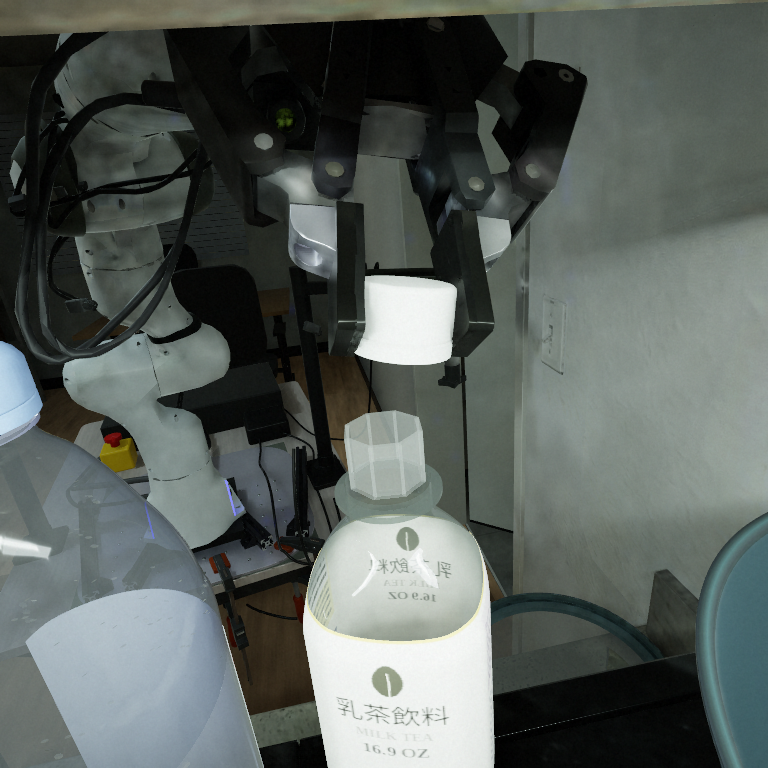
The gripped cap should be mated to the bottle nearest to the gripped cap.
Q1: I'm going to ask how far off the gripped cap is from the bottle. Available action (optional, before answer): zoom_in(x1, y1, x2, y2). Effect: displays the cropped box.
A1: zoom_in(220, 220, 510, 510)
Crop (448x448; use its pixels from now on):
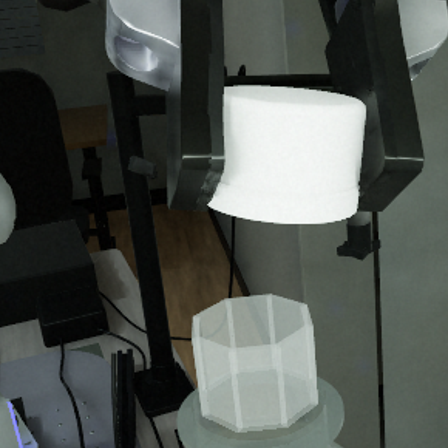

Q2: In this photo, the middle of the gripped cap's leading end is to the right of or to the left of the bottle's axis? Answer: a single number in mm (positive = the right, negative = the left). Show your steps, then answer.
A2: Lower end at (278, 202), bottle at (250, 320)
Gap along the axis ≈ 20.2 mm
Pushed straight on, it lands at (286, 298)
Its miss has a component of 37.1 px to the right
Scale that way ≈ 5.19 px/mm
Offset = 37.1 / 5.19 = 7.1 mm
Answer: 7.1

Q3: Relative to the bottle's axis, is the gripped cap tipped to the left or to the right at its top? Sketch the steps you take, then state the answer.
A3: Lower end at (278, 202)
10 mm back along its center line: (283, 149)
If it were straight, that would be at (274, 150)
The difference has a component of 8.6 px to the right
At about 5.47 px/mm, that's 8.6 / 5.47 = 1.6 mm
Its top leans asin(1.6 / 10) = 9° that way, so its lower end points to the left
Answer: Right

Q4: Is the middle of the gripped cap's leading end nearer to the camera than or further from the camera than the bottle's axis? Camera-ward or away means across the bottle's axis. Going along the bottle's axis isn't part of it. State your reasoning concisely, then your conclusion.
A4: Lower end at (278, 202), bottle at (250, 320)
Gap along the axis ≈ 20.2 mm
Pushed straight on, it lands at (286, 298)
Its miss has a component of 18.5 px further from the camera
Scale that way ≈ 2.33 px/mm
Offset = 18.5 / 2.33 = 7.9 mm
Answer: Further

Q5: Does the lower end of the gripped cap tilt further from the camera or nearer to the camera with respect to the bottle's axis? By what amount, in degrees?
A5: Nearer, 4°

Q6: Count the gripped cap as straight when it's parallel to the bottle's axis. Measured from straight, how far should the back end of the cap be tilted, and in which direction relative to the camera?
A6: 4°, toward the camera

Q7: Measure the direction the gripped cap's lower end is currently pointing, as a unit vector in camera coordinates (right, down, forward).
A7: [-0.07, 0.95, 0.31]

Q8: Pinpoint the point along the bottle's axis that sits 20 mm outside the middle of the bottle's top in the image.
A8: (241, 220)

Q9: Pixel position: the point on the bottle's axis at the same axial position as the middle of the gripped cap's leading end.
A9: (241, 219)
